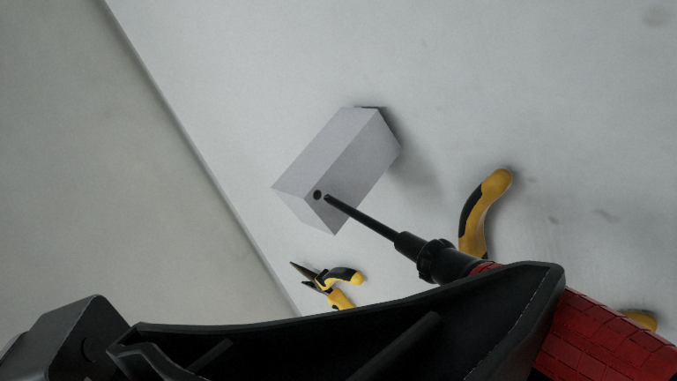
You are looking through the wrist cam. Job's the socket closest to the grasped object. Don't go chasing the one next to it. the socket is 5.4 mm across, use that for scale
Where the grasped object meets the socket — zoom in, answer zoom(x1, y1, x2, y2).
zoom(280, 160, 380, 260)
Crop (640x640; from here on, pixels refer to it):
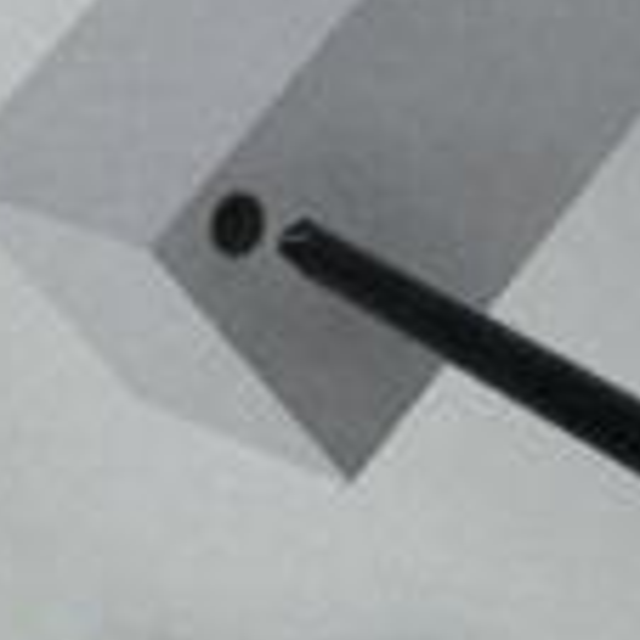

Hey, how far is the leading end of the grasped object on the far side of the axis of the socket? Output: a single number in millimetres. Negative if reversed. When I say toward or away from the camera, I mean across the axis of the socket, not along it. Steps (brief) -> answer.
Leading end at (284, 234), socket at (238, 225)
Gap along the axis ≈ 10.3 mm
Pushed straight in, it lands at (210, 211)
Its miss has a component of 30.2 px to the near side
Scale that way ≈ 9.46 px/mm
Offset = 30.2 / 9.46 = 3.2 mm
So: -3.2

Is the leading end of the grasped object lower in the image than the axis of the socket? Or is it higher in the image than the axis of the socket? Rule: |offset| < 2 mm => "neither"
neither

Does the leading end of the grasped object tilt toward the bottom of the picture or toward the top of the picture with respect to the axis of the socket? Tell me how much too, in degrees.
Up, 6°

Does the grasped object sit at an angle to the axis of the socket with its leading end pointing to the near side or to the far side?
Far side

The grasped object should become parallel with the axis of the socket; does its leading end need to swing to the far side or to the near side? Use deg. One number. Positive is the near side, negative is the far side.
9

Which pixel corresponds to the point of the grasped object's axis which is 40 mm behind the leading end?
(533, 377)

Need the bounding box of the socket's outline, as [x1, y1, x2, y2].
[211, 193, 263, 256]

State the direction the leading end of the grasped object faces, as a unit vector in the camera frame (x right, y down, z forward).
[-0.46, -0.24, 0.86]

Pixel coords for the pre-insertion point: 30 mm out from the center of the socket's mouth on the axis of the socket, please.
(466, 297)

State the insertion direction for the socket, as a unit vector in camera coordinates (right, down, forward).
[-0.62, -0.18, 0.76]

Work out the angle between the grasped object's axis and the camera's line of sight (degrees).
30°

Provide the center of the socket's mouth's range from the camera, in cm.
24.9 cm

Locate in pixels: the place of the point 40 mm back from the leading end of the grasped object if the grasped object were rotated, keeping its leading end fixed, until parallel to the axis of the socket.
(621, 340)
